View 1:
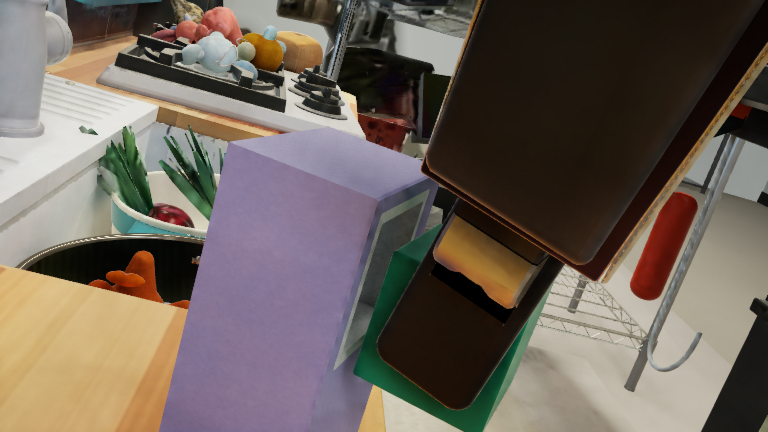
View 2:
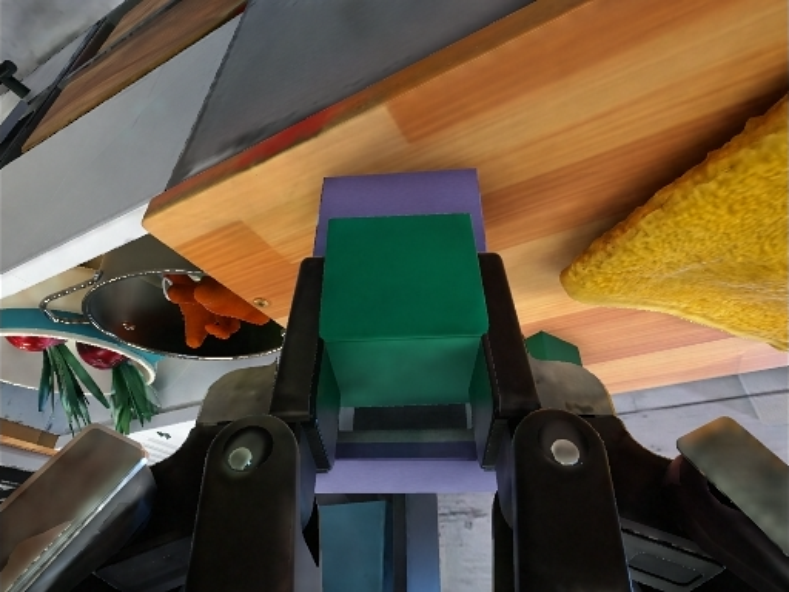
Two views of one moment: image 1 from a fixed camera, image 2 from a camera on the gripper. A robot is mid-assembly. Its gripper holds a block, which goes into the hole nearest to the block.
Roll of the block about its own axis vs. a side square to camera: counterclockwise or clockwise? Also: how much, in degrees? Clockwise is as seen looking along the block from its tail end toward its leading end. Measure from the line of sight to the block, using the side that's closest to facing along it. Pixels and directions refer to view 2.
0 degrees

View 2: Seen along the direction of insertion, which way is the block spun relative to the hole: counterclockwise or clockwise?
It's spun counterclockwise.

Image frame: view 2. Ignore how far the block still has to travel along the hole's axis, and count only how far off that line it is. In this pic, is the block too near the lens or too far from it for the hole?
Too far

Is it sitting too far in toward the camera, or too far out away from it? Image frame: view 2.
Too far out away from it
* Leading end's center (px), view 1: (397, 294)
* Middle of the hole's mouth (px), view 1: (384, 273)
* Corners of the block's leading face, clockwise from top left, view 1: (392, 250), (439, 221), (401, 329), (350, 374)
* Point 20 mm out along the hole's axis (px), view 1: (469, 308)
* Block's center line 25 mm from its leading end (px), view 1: (501, 343)
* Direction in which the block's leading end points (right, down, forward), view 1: [-0.87, -0.39, 0.29]
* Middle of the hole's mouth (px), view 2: (404, 368)
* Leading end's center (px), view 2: (403, 347)
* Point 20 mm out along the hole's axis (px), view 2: (397, 325)
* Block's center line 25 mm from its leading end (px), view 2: (401, 283)
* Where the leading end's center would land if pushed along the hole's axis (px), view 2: (405, 356)
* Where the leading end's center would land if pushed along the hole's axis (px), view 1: (380, 286)

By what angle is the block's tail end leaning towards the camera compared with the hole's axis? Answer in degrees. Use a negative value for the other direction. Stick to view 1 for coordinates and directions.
2

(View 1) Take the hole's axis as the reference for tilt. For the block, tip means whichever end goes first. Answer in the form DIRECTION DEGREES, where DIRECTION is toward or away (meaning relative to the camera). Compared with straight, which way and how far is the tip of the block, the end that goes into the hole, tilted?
away 2

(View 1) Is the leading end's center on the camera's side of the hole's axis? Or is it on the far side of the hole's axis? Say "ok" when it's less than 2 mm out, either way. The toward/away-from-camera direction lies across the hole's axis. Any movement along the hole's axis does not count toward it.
ok

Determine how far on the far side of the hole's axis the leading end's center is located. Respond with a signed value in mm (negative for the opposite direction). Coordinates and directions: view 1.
1.1
